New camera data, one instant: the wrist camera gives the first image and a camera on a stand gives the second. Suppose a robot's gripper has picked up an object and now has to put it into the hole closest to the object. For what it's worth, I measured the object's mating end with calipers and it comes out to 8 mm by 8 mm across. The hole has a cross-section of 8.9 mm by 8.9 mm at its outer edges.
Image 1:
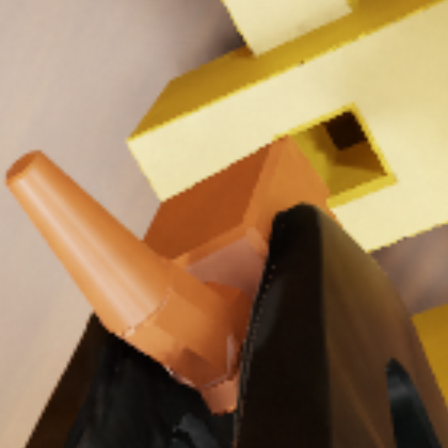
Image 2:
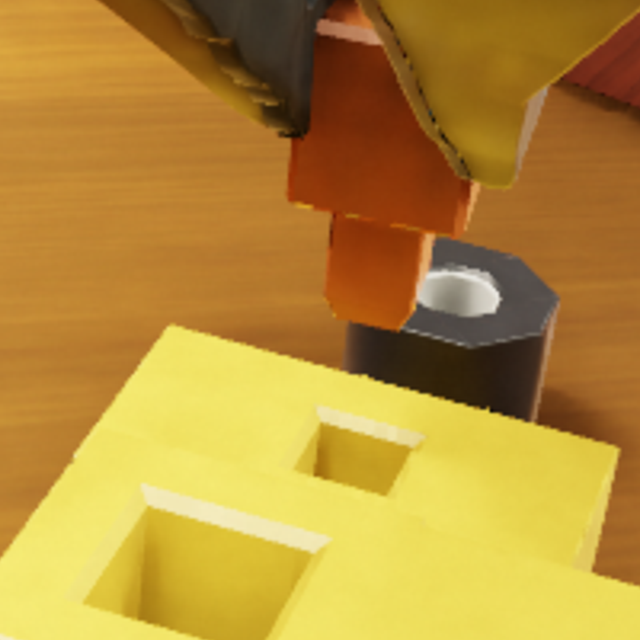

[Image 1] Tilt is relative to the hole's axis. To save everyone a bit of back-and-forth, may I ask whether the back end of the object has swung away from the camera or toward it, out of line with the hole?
Away
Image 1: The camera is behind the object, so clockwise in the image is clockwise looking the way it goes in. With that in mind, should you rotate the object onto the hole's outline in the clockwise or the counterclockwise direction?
Rotate it in the clockwise direction.
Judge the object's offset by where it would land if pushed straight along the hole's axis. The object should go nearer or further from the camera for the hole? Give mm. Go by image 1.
Further, 3 mm.
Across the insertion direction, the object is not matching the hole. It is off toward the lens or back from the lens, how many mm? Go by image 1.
Toward the lens, 3 mm.
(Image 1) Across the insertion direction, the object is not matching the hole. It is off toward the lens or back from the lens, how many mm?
Toward the lens, 3 mm.
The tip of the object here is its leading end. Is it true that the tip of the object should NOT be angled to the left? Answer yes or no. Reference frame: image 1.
yes
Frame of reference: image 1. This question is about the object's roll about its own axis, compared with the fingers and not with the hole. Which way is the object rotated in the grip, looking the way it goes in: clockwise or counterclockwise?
counterclockwise
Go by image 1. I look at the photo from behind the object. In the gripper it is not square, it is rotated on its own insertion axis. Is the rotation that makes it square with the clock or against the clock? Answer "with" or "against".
with
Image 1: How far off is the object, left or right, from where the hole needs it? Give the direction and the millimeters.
5 mm left
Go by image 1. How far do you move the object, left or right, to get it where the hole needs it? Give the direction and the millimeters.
5 mm right
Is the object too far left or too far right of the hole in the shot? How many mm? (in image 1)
Left, 5 mm
